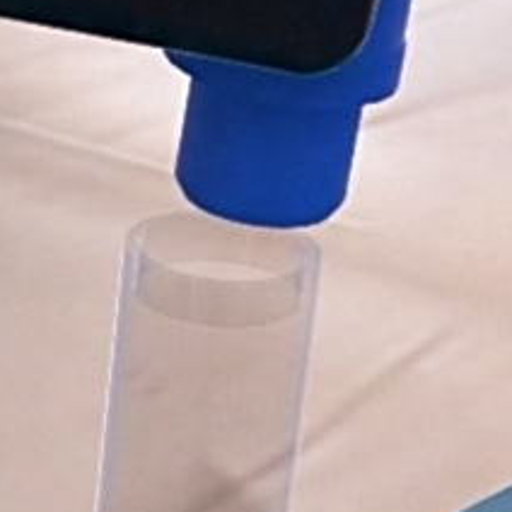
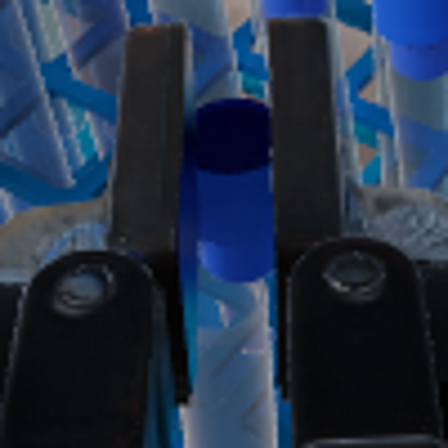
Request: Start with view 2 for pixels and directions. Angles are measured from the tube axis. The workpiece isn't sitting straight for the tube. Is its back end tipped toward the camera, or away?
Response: Away

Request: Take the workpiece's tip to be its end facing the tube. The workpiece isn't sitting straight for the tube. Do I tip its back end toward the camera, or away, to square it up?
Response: Toward

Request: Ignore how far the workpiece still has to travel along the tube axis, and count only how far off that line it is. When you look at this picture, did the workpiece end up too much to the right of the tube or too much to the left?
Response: right

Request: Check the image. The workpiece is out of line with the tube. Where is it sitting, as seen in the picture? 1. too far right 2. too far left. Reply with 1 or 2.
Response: 1

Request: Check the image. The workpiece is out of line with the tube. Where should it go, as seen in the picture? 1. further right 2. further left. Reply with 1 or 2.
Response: 2

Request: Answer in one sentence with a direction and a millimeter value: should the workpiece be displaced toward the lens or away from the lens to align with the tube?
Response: It should be displaced 1.6 mm toward the lens.
